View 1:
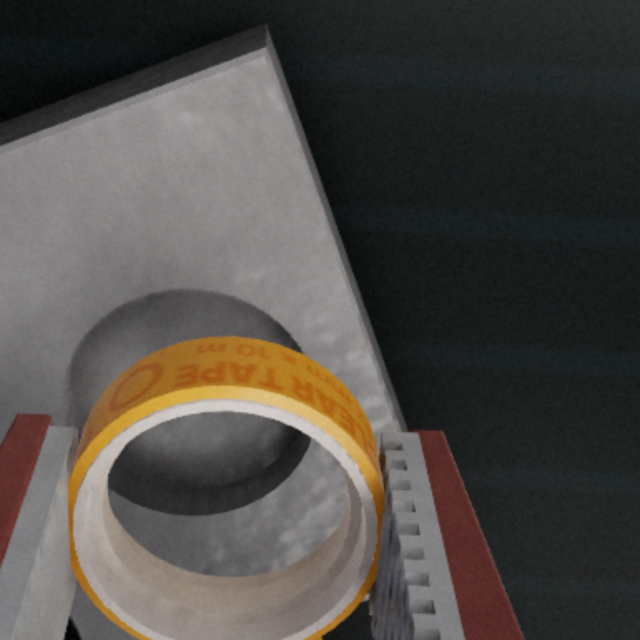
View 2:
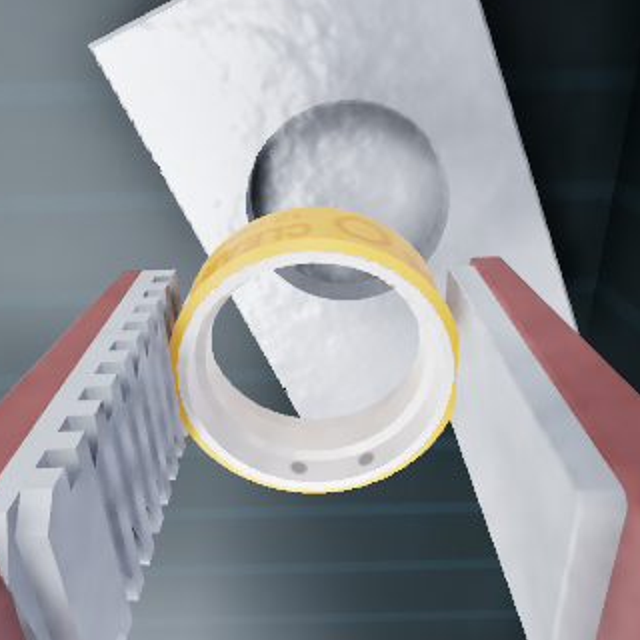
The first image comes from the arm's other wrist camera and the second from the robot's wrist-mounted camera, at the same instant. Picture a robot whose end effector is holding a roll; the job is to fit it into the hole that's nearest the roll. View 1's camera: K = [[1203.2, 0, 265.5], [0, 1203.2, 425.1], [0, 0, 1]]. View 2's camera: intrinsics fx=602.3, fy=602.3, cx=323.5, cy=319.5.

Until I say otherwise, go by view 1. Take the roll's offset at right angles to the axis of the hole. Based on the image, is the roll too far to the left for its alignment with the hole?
No
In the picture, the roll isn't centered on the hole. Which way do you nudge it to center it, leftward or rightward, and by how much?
Leftward, 5.5 mm
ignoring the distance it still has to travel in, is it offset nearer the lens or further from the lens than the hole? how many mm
nearer the lens, 8.3 mm
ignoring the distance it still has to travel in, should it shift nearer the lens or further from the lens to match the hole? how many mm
further from the lens, 8.3 mm
